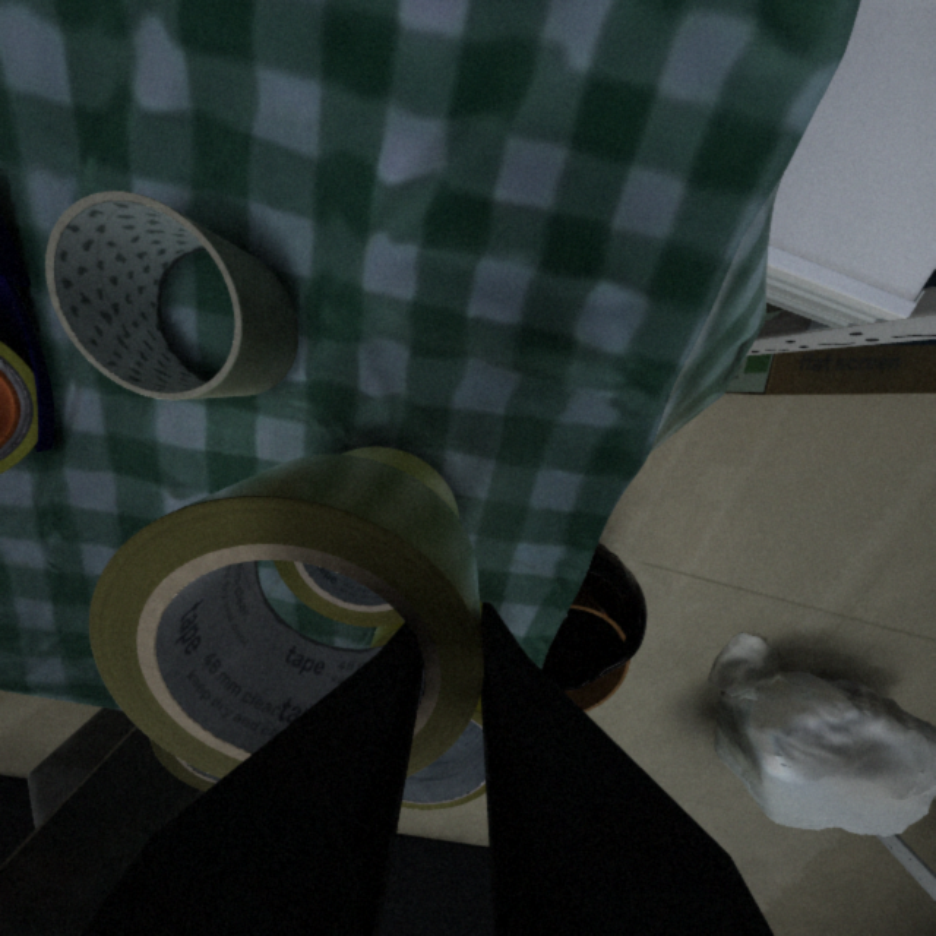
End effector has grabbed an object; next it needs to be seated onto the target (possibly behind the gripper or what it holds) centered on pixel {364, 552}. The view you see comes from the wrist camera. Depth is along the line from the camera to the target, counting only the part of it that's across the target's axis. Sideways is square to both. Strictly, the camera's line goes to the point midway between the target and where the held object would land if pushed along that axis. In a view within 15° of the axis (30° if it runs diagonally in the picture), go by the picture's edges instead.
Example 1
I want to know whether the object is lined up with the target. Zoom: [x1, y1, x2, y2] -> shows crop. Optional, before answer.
[110, 290, 540, 720]
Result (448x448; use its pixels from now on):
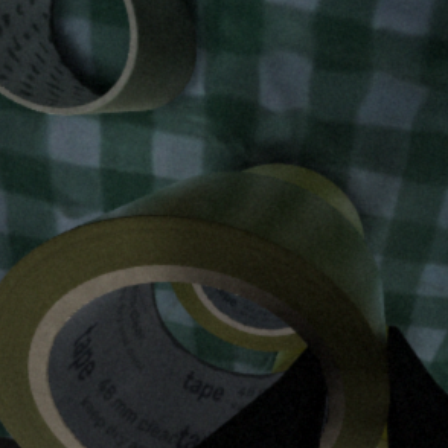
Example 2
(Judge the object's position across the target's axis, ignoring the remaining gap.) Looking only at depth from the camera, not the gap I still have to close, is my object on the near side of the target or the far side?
It's on the near side.
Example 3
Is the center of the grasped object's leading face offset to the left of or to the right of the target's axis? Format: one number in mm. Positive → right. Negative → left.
0.2
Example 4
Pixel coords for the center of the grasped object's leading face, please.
[250, 300]
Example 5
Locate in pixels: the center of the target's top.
[265, 273]
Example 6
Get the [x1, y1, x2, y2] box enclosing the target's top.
[165, 179, 363, 352]
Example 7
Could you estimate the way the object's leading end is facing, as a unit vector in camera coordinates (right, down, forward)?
[-0.01, -0.28, 0.96]
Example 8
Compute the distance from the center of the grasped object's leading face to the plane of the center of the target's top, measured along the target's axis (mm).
45.1 mm
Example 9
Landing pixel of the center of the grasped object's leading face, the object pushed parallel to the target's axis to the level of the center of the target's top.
[280, 248]
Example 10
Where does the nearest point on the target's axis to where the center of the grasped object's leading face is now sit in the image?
[230, 332]
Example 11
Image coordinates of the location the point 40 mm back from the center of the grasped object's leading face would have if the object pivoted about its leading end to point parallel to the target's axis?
[197, 389]
